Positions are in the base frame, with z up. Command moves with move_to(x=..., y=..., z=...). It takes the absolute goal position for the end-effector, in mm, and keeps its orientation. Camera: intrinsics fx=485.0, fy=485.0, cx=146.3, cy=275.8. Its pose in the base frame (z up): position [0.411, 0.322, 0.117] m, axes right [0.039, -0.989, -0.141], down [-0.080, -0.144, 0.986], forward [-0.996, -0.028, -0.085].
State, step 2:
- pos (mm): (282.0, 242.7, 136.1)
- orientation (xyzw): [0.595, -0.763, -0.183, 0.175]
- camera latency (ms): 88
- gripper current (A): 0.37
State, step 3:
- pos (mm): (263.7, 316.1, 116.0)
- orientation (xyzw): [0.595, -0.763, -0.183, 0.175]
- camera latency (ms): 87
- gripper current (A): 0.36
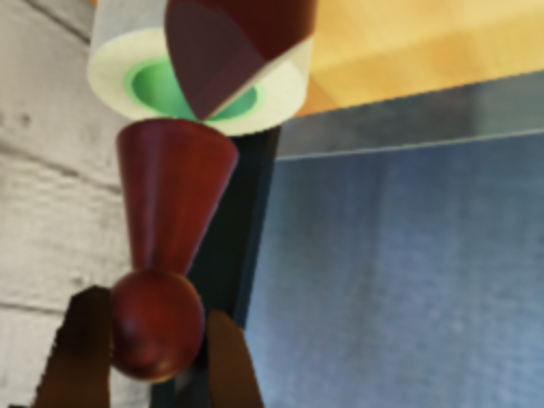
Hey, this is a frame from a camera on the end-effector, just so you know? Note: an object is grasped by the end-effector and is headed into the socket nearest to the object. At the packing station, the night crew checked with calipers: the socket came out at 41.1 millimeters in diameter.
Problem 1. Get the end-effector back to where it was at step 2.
move_to(x=282.0, y=242.7, z=136.1)
